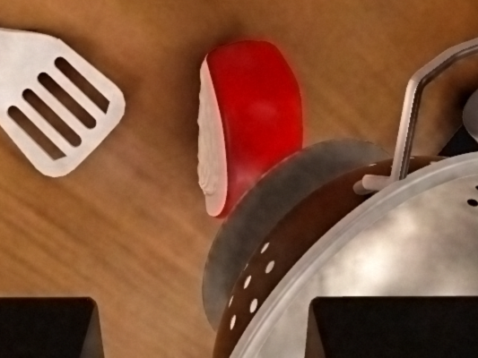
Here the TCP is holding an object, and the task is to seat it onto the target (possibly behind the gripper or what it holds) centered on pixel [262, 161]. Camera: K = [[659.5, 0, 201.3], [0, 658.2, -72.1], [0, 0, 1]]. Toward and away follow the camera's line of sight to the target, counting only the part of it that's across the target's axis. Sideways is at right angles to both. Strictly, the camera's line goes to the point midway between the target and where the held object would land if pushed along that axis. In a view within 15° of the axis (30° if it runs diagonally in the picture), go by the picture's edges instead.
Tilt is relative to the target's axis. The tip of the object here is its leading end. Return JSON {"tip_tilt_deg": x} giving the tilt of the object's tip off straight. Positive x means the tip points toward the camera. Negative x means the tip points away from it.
{"tip_tilt_deg": 7}
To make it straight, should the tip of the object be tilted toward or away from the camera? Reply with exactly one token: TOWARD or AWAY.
AWAY
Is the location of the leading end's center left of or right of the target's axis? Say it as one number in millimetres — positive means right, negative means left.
-4.9
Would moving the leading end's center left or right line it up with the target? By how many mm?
Right, 4.9 mm
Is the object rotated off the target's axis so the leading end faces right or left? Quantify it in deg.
Left, 1°
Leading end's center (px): (309, 245)
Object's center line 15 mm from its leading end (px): (347, 289)
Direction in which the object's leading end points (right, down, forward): [-0.43, -0.26, 0.86]
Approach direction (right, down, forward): [-0.35, -0.18, 0.92]
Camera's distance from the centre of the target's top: 21.5 cm
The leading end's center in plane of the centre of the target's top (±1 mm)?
No
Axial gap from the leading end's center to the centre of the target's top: 38.8 mm
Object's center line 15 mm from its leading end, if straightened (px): (343, 286)
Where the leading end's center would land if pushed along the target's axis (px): (245, 166)
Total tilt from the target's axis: 7°
